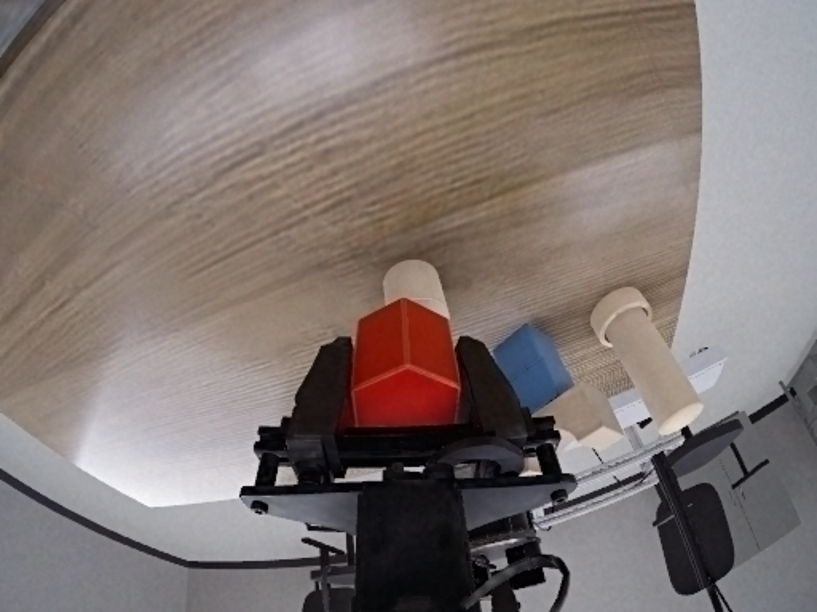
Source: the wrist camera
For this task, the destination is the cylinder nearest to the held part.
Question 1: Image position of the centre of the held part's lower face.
(403, 338)
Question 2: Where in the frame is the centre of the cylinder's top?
(419, 322)
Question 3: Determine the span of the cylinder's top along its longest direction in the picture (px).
62
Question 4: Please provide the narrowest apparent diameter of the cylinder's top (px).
44
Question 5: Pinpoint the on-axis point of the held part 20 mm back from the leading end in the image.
(404, 371)
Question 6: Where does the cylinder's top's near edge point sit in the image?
(415, 299)
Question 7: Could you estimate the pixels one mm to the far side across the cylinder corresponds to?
1.5
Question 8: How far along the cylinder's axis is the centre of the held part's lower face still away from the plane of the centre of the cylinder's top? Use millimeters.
10.5 mm
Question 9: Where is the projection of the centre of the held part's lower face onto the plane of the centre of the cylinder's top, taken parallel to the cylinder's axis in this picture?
(400, 321)
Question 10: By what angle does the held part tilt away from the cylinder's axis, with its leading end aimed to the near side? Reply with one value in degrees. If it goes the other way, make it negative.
-7
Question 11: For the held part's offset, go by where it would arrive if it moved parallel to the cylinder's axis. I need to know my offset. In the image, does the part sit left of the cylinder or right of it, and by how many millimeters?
Left of it, 8.2 mm
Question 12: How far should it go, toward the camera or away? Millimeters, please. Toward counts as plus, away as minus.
-2.5 mm
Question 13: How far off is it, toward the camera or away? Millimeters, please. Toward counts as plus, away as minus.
+2.5 mm
